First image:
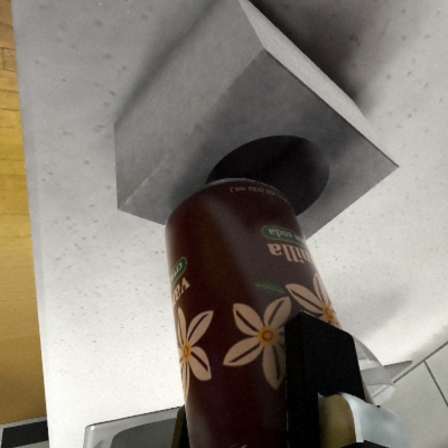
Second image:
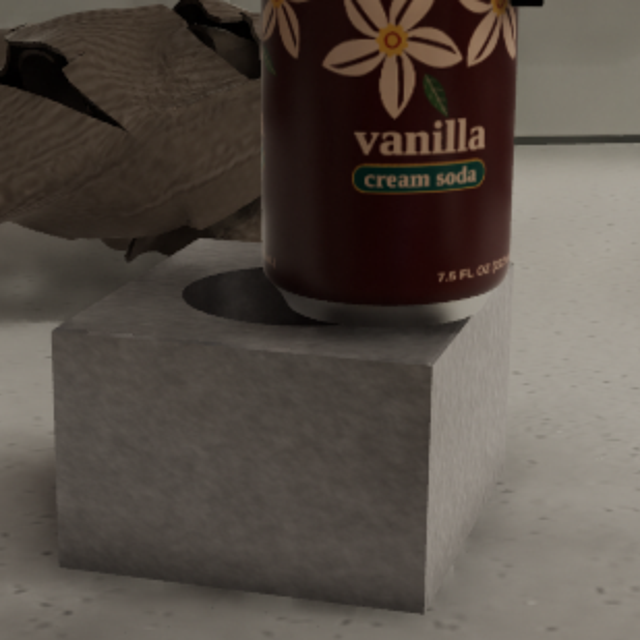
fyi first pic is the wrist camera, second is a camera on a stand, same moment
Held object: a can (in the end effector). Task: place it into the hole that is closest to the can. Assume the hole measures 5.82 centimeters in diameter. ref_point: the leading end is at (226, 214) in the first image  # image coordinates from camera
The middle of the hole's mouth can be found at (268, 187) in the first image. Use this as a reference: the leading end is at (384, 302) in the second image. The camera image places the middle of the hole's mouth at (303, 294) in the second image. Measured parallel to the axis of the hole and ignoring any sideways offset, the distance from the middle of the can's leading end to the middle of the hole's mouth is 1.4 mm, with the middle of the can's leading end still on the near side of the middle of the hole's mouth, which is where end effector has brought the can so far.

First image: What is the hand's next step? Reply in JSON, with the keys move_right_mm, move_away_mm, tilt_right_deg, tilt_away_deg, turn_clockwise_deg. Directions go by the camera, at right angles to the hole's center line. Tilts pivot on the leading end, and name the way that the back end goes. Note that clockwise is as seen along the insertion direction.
{"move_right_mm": 21.5, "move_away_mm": -7.2, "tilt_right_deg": 0, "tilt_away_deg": 1, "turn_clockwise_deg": 0}
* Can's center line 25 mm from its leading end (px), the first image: (238, 258)
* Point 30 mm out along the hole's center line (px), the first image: (288, 240)
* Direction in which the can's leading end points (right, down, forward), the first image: [-0.29, -0.73, 0.62]
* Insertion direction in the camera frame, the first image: [-0.29, -0.73, 0.61]
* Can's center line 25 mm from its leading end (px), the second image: (386, 196)
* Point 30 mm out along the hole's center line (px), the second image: (304, 170)
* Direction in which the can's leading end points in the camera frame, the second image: [0.00, 0.95, 0.32]
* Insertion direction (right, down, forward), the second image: [-0.01, 0.95, 0.31]
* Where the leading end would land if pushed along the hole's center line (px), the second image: (384, 308)
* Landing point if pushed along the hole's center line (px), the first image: (226, 212)
